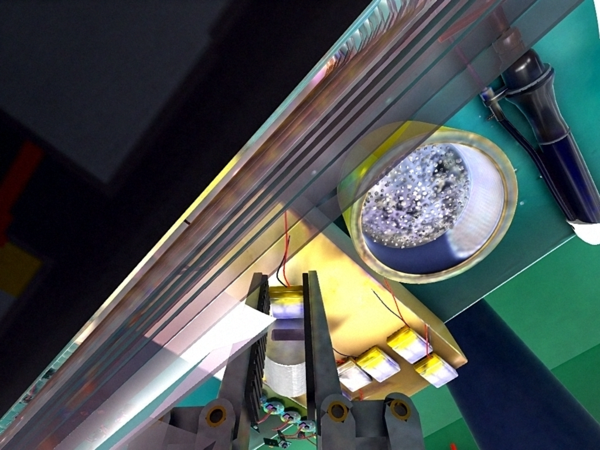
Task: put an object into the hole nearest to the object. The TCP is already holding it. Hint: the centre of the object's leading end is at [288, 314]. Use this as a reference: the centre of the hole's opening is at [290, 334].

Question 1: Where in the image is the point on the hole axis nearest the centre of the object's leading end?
[290, 333]
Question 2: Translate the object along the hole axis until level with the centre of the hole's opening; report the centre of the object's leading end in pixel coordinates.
[288, 316]
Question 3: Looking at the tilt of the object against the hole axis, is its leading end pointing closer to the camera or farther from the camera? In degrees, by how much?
Farther, 7°
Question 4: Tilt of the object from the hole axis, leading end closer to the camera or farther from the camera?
Farther
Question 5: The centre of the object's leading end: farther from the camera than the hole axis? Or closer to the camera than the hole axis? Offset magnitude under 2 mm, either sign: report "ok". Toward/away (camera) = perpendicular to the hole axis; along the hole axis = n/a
Farther
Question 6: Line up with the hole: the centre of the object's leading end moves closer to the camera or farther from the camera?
Closer
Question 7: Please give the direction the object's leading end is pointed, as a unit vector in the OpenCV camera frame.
[0.02, 0.72, 0.69]
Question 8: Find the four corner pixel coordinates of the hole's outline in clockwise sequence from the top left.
[271, 329], [308, 328], [309, 340], [271, 340]
